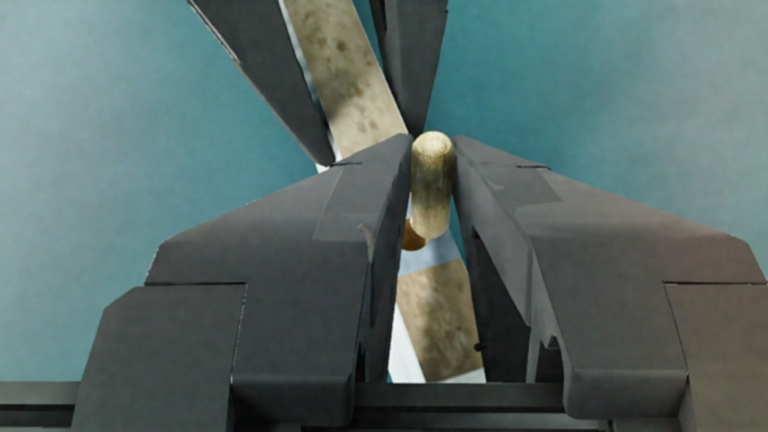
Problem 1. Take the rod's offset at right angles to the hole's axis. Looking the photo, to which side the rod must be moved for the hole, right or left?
Left
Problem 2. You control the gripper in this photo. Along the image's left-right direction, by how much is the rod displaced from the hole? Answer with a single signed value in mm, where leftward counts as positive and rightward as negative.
-3.8 mm
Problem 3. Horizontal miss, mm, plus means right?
3.8 mm
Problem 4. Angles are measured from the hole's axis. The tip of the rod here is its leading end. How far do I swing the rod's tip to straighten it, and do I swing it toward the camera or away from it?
8.2°, away from the camera
